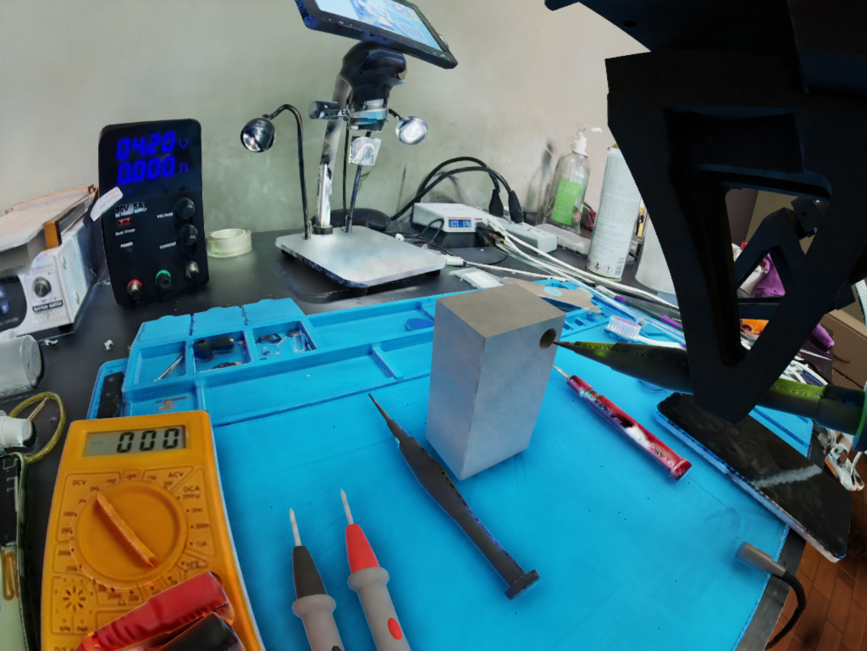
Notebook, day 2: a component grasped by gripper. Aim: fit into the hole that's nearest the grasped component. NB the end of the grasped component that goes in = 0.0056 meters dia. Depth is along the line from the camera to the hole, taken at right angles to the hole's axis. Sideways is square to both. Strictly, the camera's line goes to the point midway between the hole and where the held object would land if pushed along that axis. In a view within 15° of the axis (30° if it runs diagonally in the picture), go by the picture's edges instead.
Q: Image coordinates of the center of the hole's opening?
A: (547, 338)
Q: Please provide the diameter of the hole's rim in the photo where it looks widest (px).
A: 24
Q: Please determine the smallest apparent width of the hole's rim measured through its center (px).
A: 12
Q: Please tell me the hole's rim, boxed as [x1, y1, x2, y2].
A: [539, 328, 556, 349]
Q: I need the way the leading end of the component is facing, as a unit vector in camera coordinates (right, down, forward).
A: [-0.52, -0.14, 0.85]
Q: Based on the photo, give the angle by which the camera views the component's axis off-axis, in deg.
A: 50
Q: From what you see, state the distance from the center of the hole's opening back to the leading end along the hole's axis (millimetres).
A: 3
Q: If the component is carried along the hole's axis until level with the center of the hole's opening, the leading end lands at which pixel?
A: (547, 338)
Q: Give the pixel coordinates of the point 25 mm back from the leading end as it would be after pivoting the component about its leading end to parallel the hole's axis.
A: (604, 378)
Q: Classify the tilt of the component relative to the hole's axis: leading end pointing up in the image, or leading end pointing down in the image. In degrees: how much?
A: 17° down
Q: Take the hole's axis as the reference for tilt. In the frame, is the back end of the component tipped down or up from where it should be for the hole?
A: up
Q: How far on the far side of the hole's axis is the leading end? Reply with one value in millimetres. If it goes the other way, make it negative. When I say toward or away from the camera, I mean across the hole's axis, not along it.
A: 0
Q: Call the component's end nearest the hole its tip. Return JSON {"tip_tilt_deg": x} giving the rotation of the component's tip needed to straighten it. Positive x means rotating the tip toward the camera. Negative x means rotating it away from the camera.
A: {"tip_tilt_deg": 11}
